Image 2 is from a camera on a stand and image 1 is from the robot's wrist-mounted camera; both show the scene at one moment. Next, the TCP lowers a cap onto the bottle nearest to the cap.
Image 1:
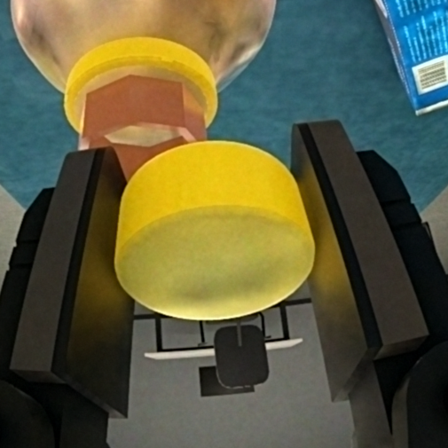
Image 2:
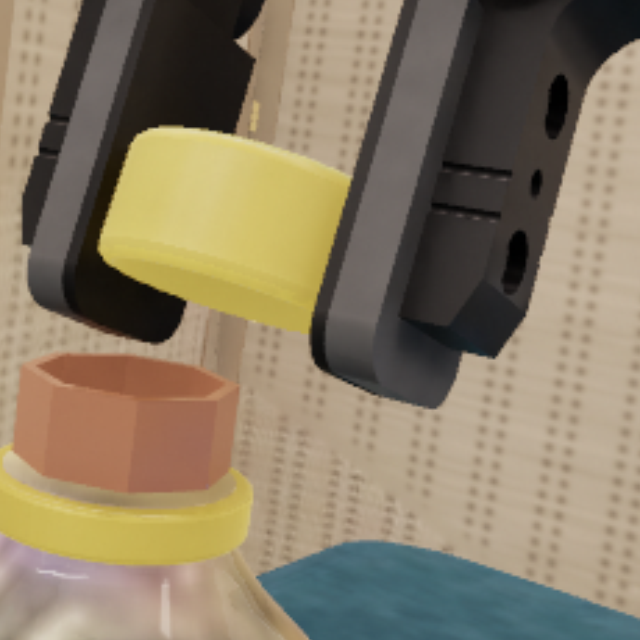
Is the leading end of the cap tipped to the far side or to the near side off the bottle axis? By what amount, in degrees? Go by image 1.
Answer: 18° to the far side

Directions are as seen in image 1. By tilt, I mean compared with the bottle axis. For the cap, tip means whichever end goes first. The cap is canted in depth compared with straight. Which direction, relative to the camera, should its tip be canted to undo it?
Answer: Toward the camera

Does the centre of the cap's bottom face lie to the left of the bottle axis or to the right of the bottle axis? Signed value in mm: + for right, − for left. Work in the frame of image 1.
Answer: +11

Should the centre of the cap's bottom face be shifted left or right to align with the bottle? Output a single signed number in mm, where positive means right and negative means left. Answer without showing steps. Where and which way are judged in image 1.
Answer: -11

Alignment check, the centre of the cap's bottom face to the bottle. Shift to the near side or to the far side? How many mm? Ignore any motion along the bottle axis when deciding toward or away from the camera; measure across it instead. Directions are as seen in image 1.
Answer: 1 mm to the far side
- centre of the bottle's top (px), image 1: (140, 160)
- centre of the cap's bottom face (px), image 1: (210, 207)
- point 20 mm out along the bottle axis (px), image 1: (143, 268)
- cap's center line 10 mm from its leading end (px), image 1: (214, 256)
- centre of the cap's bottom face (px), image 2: (228, 299)
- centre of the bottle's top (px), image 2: (131, 374)
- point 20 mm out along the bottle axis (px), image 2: (152, 194)
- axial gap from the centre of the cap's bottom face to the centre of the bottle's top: 11 mm
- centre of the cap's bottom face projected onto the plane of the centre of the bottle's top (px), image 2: (216, 398)
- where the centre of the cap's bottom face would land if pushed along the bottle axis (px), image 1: (205, 152)

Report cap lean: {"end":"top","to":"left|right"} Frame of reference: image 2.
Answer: {"end":"top","to":"right"}

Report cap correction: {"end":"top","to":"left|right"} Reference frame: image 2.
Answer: {"end":"top","to":"left"}
